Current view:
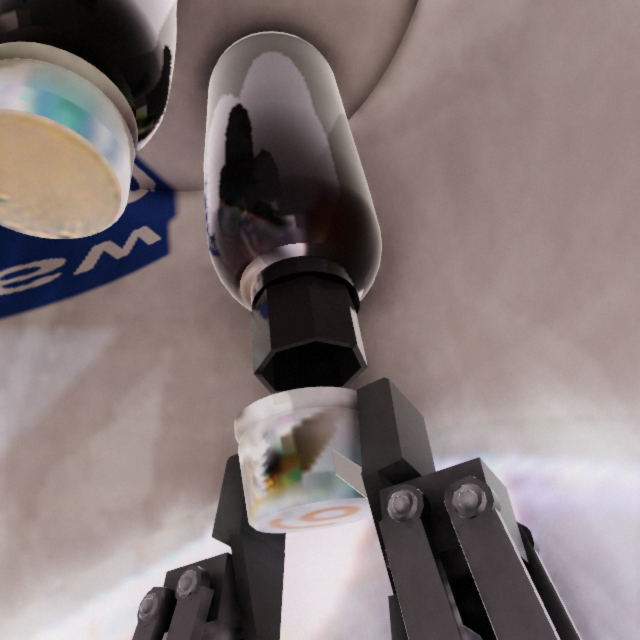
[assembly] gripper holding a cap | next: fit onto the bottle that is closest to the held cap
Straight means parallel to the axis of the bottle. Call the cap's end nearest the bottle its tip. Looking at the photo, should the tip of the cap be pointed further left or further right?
It should be pointed further right.
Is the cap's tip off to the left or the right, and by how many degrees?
The left, 2.3°
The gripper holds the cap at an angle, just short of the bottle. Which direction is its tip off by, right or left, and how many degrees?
Left, 2.3 degrees
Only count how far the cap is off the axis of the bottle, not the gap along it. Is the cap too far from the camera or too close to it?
Too far from the camera, by 2 mm.
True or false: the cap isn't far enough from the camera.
False
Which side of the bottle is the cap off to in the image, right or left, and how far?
Left, 3 mm
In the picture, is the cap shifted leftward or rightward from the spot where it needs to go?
It's shifted leftward.
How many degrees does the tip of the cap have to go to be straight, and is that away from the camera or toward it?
3.8°, away from the camera
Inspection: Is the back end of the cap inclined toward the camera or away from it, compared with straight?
The back end is inclined 3.8° away from the camera.
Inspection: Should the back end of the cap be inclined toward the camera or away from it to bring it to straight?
The back end should be inclined 3.8° toward the camera.
